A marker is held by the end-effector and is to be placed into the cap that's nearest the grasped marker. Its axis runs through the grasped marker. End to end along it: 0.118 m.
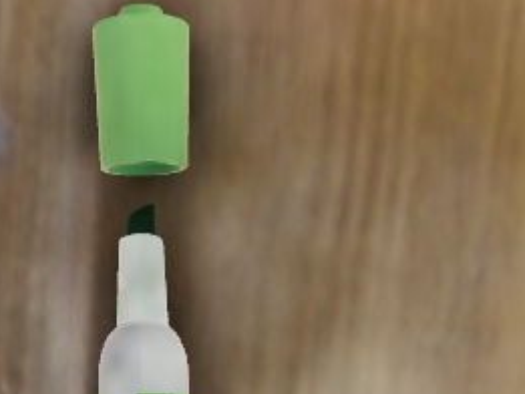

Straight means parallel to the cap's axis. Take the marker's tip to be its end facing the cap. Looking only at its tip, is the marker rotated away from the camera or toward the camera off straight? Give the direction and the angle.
Away from the camera, 14°
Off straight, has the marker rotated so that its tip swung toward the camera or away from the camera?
Away from the camera
